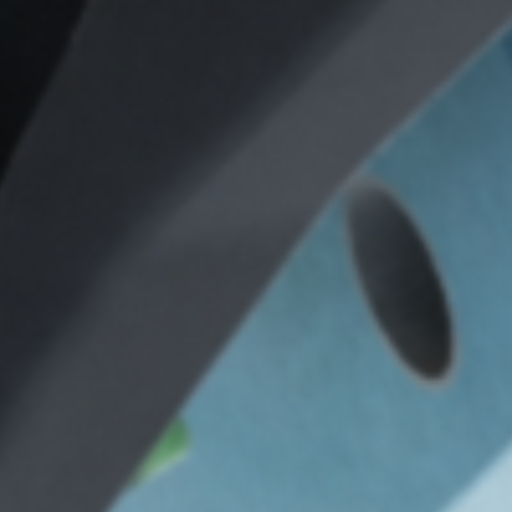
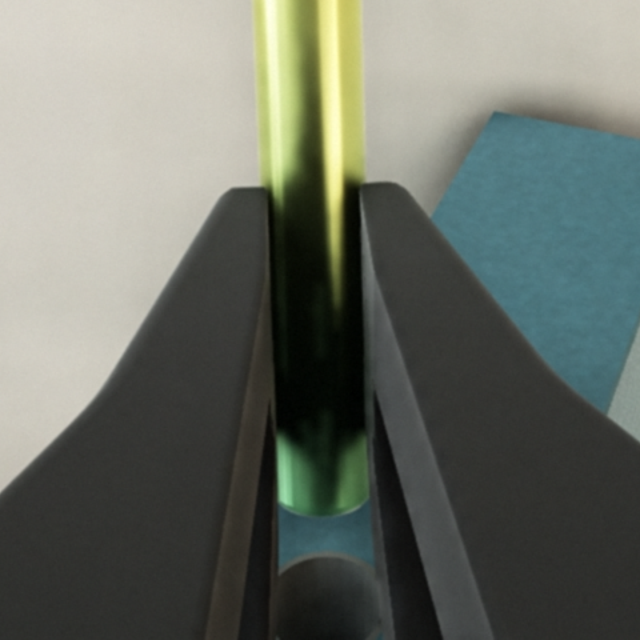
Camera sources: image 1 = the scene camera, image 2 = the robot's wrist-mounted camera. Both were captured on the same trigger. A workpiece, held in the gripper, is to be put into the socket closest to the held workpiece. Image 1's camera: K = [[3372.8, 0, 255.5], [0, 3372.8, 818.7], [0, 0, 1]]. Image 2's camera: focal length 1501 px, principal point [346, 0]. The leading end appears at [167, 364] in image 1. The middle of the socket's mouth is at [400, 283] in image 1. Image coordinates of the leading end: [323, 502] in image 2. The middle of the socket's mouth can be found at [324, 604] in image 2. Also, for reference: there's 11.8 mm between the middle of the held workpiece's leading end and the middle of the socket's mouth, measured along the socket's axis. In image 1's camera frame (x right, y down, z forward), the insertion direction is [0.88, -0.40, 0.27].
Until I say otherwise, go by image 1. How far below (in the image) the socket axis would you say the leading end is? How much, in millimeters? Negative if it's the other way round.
-0.6
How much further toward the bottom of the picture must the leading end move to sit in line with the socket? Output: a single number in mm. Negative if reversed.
0.6
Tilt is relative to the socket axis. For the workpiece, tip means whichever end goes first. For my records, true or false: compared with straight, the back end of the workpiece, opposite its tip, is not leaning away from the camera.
False
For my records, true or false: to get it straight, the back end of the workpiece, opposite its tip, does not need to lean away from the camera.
True
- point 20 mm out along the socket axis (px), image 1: [7, 444]
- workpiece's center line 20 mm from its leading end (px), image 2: [315, 254]
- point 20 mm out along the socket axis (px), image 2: [312, 418]
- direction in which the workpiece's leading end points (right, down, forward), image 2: [0.03, 0.98, 0.21]
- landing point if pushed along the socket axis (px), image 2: [329, 608]
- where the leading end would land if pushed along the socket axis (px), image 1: [396, 271]
